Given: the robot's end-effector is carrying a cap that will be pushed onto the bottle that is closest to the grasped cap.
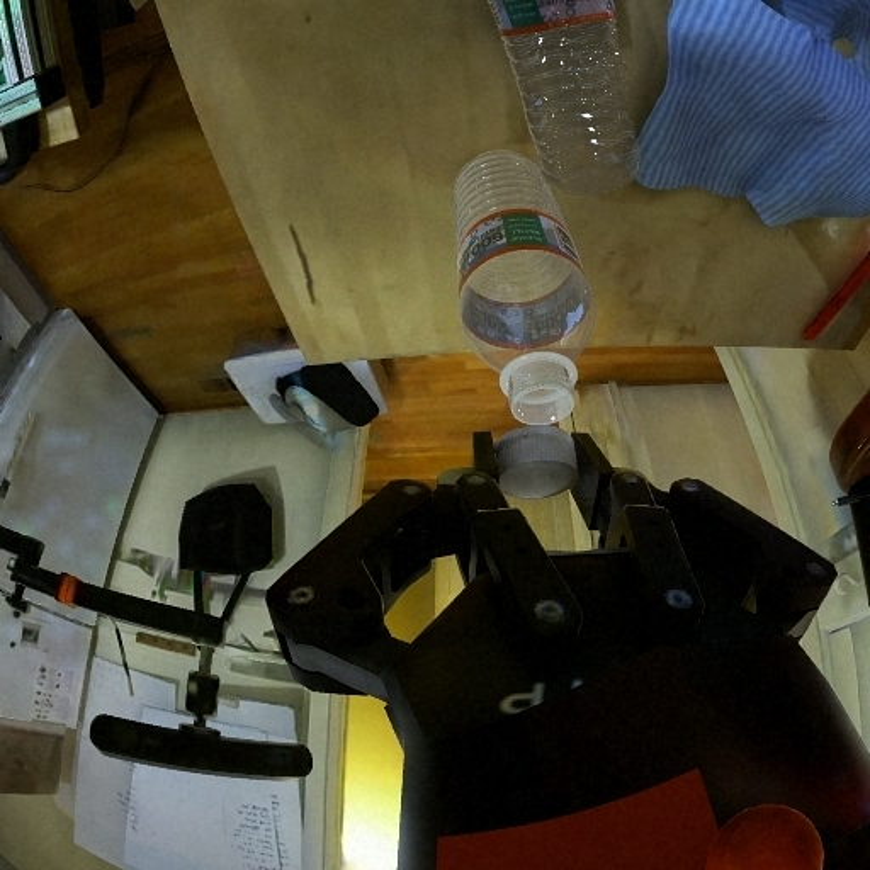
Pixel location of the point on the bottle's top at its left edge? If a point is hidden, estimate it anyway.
x=511, y=411
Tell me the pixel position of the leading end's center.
x=533, y=447
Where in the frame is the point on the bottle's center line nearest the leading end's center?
x=548, y=442
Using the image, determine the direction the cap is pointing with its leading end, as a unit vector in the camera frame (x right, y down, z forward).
[0.02, -0.82, 0.56]
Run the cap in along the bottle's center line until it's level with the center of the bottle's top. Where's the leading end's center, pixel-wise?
x=529, y=412
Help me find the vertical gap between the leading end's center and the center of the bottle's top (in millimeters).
16.1
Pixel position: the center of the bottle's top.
x=543, y=407
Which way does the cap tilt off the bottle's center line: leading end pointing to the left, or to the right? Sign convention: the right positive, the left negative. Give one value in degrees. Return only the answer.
-1
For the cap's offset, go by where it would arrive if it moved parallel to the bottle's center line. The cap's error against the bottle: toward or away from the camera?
Away
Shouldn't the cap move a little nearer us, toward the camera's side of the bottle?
Yes
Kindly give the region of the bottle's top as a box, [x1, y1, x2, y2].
[511, 386, 574, 425]
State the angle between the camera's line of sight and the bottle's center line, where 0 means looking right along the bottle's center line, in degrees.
54
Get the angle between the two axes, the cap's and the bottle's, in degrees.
1
